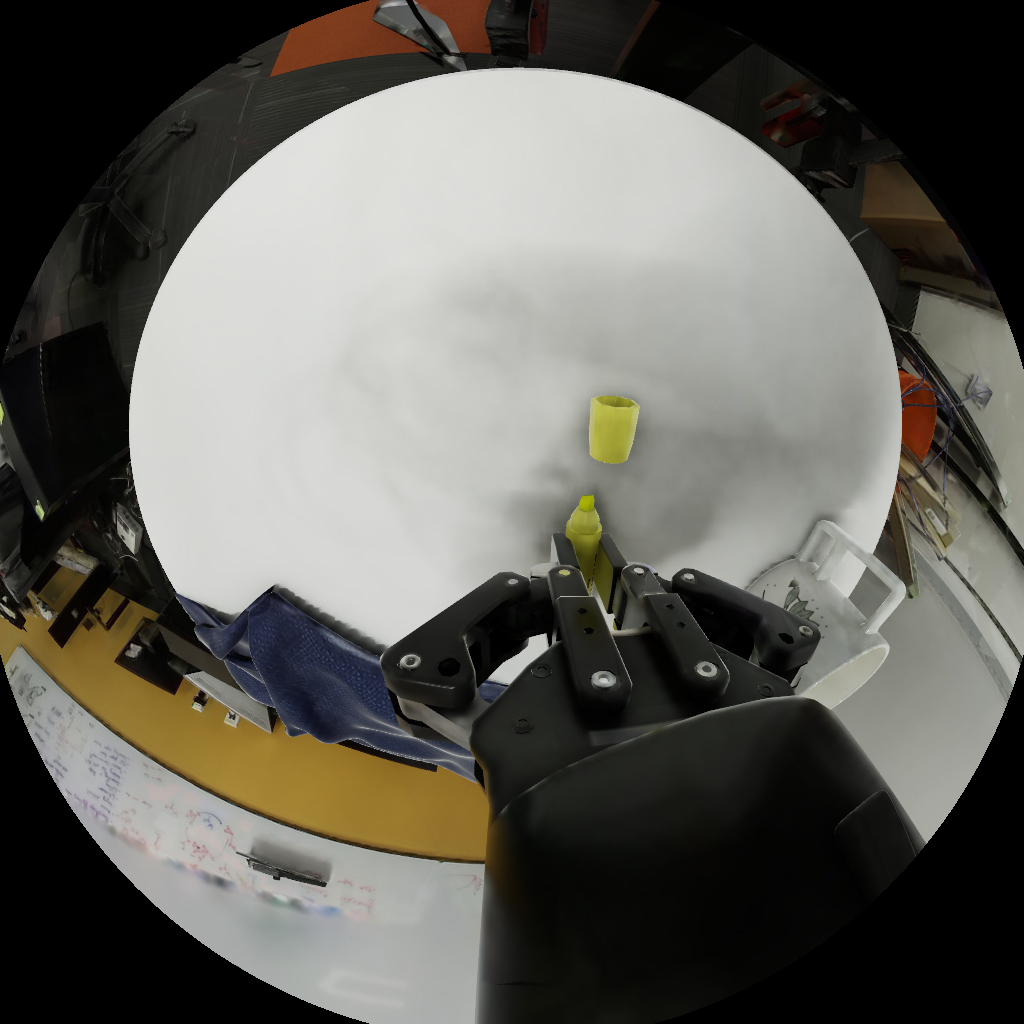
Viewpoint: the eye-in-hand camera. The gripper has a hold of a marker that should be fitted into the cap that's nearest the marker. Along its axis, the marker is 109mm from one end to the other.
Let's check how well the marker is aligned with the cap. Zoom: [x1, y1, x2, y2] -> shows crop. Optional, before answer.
[530, 440, 660, 570]
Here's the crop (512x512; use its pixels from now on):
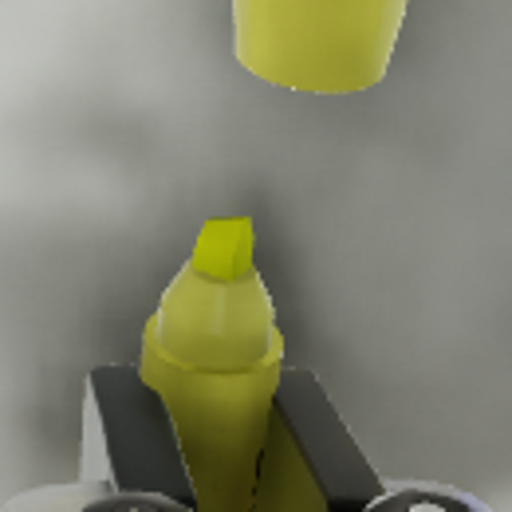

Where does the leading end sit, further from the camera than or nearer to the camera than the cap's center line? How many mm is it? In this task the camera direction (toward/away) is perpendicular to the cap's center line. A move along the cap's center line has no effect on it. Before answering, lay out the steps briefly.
Leading end at (232, 212), cap at (310, 60)
Gap along the axis ≈ 16.3 mm
Pushed straight in, it lands at (248, 75)
Its miss has a component of 23.7 px nearer to the camera
Scale that way ≈ 3.96 px/mm
Offset = 23.7 / 3.96 = 6.0 mm
Final answer: Nearer, 6.0 mm

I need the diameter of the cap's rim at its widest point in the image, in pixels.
138 px

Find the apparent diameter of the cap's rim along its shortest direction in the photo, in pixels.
56 px

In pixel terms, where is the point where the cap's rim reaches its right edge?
(378, 70)

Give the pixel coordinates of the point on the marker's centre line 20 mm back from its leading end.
(213, 368)

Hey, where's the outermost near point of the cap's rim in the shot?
(307, 89)

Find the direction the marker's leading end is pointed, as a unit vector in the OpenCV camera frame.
[0.00, -0.87, -0.50]

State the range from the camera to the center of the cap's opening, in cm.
15.4 cm

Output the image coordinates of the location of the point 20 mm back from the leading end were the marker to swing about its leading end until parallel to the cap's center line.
(211, 361)
